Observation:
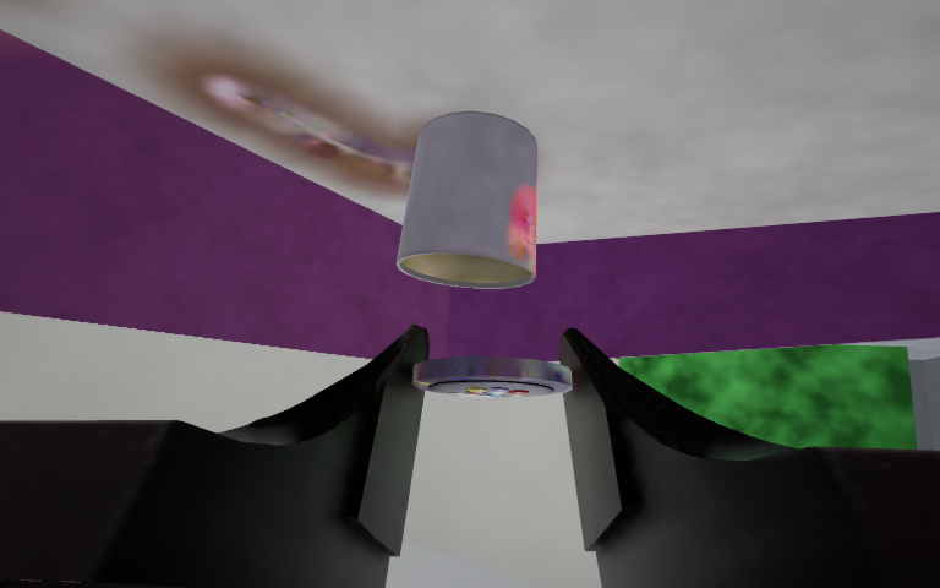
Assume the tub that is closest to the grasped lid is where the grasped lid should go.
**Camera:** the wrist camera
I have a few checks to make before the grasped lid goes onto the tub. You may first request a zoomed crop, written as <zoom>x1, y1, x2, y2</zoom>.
<zoom>400, 210, 640, 450</zoom>
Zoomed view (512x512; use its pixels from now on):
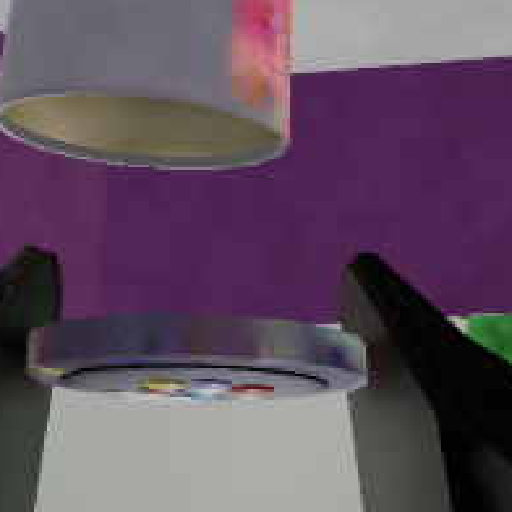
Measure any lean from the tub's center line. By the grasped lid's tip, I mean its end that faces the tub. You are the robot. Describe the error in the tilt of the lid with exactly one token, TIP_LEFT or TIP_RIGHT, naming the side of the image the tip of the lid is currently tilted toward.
TIP_LEFT
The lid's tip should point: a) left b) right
b
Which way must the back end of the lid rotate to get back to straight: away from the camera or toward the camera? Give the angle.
Away from the camera, 8°
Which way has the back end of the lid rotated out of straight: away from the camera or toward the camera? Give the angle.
Toward the camera, 8°
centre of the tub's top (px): [139, 136]
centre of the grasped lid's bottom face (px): [194, 346]
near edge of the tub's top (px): [138, 111]
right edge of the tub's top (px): [234, 144]
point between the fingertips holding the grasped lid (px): [194, 245]
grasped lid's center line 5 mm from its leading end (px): [193, 381]
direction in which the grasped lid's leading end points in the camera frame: [0.03, -0.94, 0.33]
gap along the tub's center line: 29.9 mm
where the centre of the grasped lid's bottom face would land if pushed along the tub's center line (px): [210, 142]
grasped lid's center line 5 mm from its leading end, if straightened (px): [191, 382]
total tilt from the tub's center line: 9°
